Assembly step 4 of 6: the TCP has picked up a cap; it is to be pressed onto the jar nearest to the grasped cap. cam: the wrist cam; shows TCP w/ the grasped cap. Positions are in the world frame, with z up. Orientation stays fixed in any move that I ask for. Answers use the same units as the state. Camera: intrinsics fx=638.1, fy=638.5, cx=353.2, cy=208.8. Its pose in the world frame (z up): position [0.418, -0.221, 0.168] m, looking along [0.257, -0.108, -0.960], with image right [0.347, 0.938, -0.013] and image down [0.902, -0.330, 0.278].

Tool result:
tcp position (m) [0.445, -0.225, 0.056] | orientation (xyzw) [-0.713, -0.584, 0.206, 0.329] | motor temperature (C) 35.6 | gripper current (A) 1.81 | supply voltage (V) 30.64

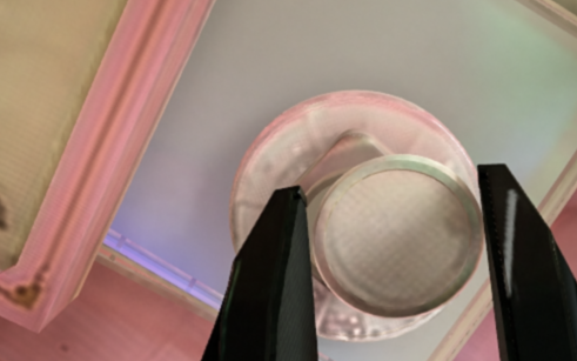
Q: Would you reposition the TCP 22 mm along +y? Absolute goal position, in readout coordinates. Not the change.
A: [0.445, -0.203, 0.056]

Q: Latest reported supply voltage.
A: 30.64 V

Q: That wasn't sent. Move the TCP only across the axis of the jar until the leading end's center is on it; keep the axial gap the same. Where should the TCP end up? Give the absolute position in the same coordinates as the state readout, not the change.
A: [0.444, -0.233, 0.056]
